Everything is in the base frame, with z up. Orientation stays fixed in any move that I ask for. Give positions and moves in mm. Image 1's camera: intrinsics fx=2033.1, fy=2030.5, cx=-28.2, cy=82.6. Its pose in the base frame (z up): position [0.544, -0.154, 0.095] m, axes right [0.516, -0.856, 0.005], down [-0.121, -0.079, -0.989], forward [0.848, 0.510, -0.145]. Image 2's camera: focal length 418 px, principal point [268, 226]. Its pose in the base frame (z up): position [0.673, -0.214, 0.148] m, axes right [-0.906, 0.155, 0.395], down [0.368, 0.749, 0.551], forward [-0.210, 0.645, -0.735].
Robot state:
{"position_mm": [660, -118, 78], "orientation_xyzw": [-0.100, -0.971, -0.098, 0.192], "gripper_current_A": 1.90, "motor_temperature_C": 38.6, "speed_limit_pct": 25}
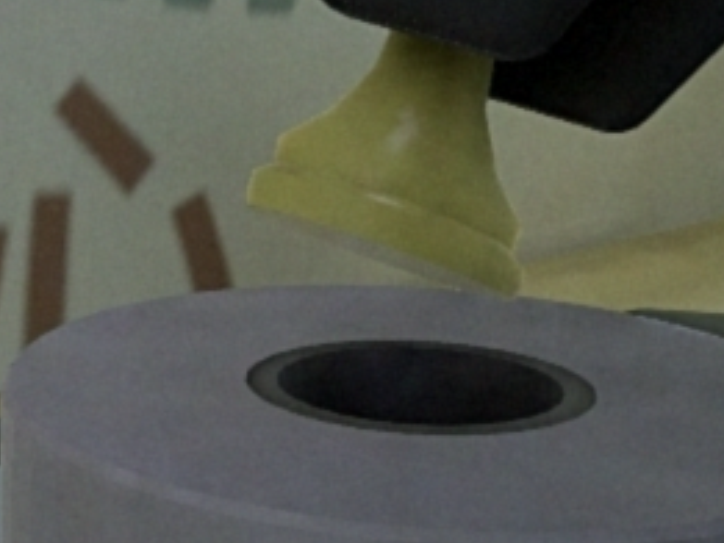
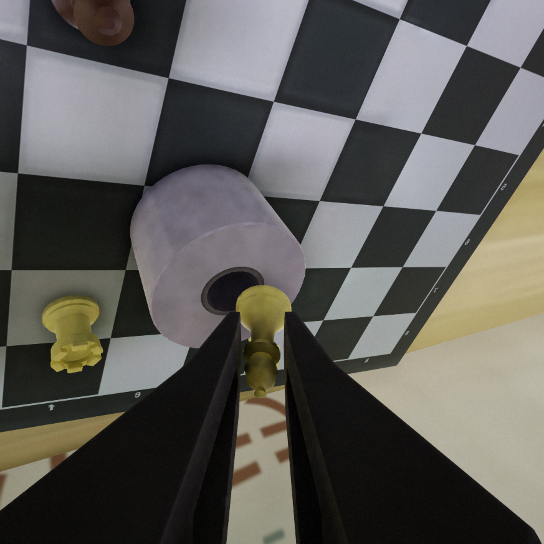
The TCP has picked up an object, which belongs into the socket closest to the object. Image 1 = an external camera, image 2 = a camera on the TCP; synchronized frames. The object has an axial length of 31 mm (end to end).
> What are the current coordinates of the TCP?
[660, -118, 78]

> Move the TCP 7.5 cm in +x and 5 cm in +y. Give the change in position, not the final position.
[75, 50, 0]
